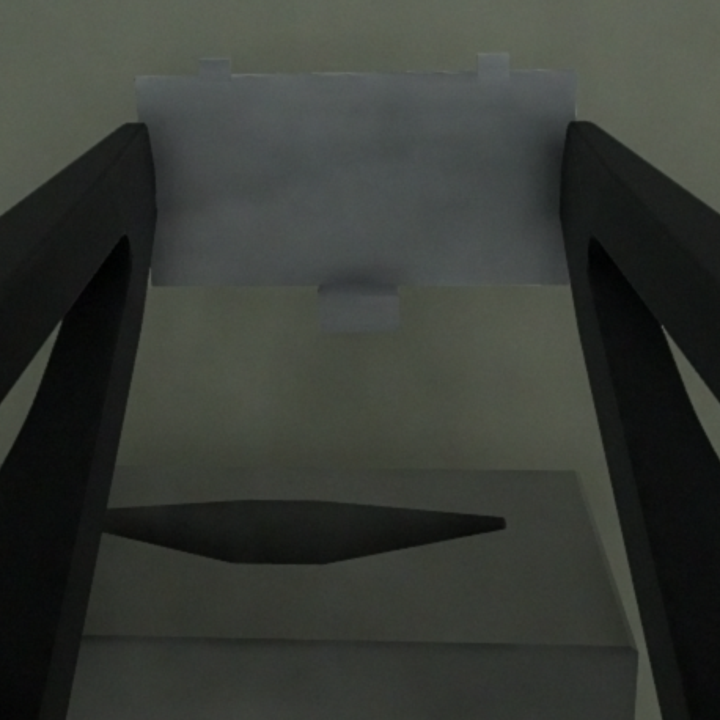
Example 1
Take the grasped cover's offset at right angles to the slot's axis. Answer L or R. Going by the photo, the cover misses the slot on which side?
R

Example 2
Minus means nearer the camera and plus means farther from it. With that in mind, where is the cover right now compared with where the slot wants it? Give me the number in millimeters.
+4.8 mm
